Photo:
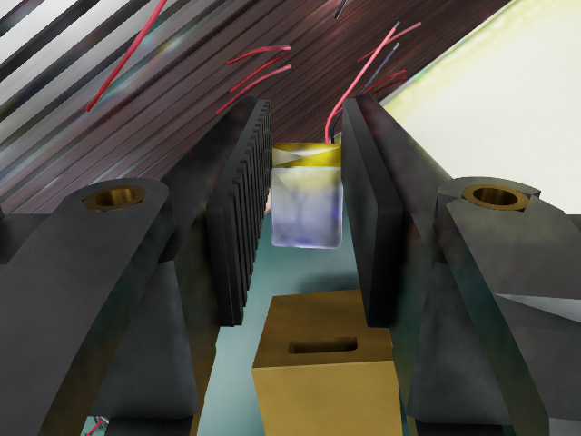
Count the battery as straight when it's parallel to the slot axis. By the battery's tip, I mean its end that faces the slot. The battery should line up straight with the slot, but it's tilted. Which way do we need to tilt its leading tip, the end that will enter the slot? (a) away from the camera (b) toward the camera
a
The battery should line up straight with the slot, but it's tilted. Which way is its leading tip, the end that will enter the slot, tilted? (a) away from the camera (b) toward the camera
b
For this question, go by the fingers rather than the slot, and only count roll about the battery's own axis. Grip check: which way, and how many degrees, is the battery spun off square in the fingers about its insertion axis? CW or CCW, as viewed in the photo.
CW 7.2°
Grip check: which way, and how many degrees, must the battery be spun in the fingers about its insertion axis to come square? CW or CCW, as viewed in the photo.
CCW 7.2°
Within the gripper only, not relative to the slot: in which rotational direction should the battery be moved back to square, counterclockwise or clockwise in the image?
Counterclockwise
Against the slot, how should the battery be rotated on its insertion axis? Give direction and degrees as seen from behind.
Anticlockwise 3.1°
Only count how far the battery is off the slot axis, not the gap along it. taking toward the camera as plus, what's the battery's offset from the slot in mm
-1.7 mm
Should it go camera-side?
Yes.
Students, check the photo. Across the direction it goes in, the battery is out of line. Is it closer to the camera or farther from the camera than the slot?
Farther
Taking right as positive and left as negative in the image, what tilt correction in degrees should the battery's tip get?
8.3°
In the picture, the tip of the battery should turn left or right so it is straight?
right
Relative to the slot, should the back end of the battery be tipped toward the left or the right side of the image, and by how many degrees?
Toward the left side, 8.3 degrees
